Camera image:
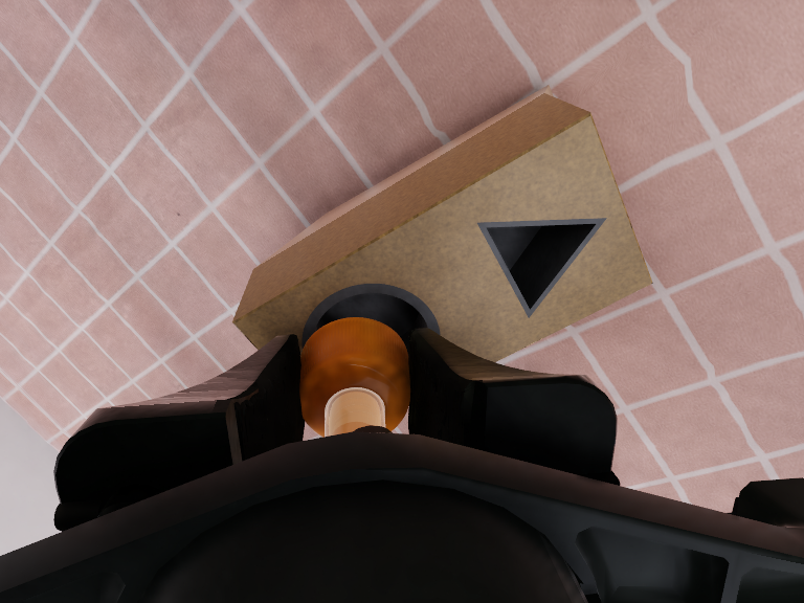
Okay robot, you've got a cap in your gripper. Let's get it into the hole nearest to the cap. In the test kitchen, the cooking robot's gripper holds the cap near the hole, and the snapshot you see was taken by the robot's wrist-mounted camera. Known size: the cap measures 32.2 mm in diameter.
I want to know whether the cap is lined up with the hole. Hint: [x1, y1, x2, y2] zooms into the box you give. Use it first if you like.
[190, 190, 490, 490]
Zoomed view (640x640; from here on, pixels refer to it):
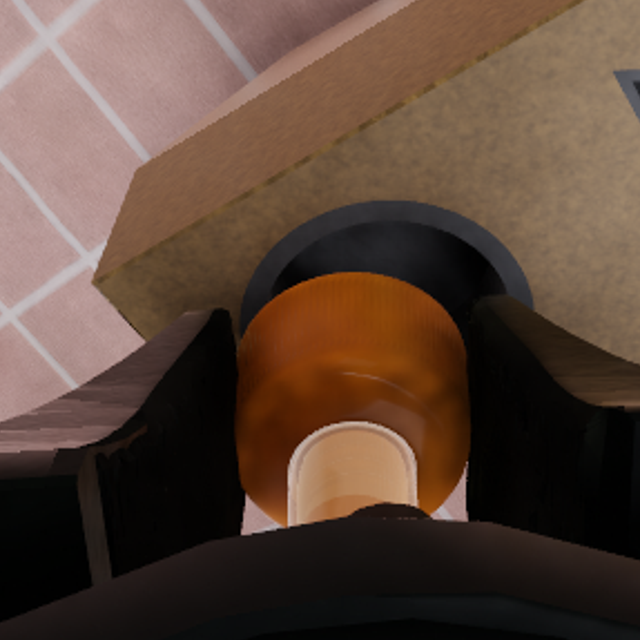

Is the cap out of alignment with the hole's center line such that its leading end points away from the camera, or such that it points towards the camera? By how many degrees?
away, 3 degrees

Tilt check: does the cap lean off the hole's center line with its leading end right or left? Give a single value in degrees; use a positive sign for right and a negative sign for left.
0

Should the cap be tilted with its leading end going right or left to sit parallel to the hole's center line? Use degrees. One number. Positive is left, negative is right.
0

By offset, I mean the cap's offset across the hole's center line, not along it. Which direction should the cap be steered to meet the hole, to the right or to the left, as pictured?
It should be steered to the right.

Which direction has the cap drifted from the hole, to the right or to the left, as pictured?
It has drifted to the left.

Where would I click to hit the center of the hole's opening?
[388, 330]

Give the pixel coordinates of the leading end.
[352, 367]

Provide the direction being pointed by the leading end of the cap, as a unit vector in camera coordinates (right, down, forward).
[-0.08, -0.46, 0.89]

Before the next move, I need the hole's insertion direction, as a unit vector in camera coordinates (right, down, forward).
[-0.08, -0.50, 0.87]

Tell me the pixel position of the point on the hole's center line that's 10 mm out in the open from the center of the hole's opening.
[390, 370]

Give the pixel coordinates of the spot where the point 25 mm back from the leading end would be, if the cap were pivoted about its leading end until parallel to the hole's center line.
[352, 492]

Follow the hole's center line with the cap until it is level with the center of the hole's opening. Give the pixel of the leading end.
[352, 330]
